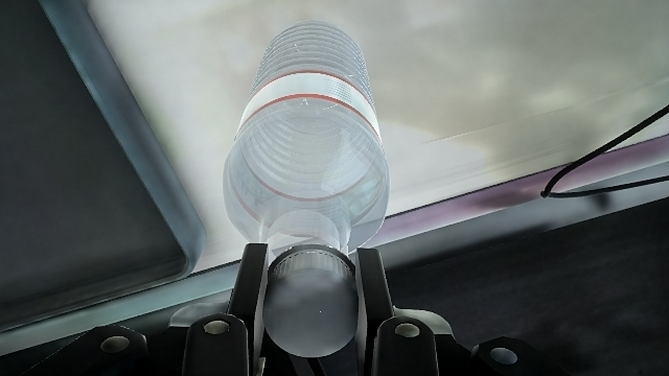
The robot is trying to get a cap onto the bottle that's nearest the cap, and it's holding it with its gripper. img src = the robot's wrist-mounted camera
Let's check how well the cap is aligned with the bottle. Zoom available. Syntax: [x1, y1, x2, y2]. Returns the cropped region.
[220, 196, 400, 376]
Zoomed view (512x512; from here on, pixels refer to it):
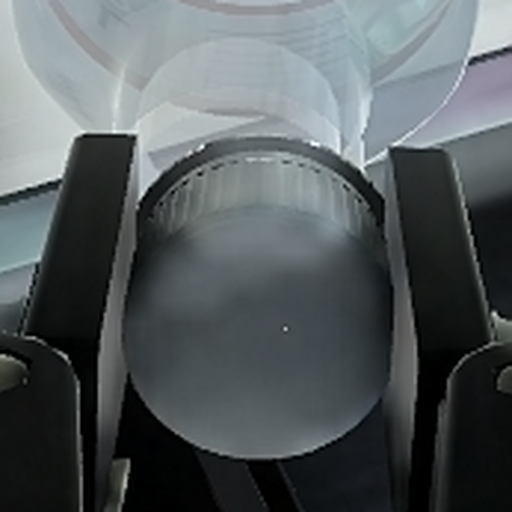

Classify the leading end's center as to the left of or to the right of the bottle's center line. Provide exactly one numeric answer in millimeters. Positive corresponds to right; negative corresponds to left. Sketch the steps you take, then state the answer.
Leading end at [262, 260], bottle at [234, 199]
Gap along the axis ≈ 6.9 mm
Pushed straight on, it lands at [263, 217]
Its miss has a component of 30.1 px right
Scale that way ≈ 9.75 px/mm
Offset = 30.1 / 9.75 = 3.1 mm
Answer: 3.1

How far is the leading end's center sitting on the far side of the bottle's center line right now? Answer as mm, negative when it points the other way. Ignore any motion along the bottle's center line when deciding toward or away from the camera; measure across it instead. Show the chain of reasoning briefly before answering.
Leading end at [262, 260], bottle at [234, 199]
Gap along the axis ≈ 6.9 mm
Pushed straight on, it lands at [263, 217]
Its miss has a component of 17.7 px to the far side
Scale that way ≈ 7.95 px/mm
Offset = 17.7 / 7.95 = 2.2 mm
Answer: 2.2

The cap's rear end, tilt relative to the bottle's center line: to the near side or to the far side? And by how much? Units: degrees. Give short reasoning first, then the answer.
If it were straight, the cap would be seen about 38° from end-on
It's seen about 25° from end-on
Its rear end leans 38 - 25 = 13° to the near side, so its leading end points to the far side
Answer: Near side, 13 degrees
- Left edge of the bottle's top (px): [125, 194]
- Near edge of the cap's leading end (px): [268, 130]
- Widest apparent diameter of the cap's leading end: 275 px
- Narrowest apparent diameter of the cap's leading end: 252 px
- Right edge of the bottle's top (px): [343, 203]
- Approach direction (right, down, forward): [-0.01, -0.48, 0.88]
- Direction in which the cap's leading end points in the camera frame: [-0.03, -0.27, 0.96]
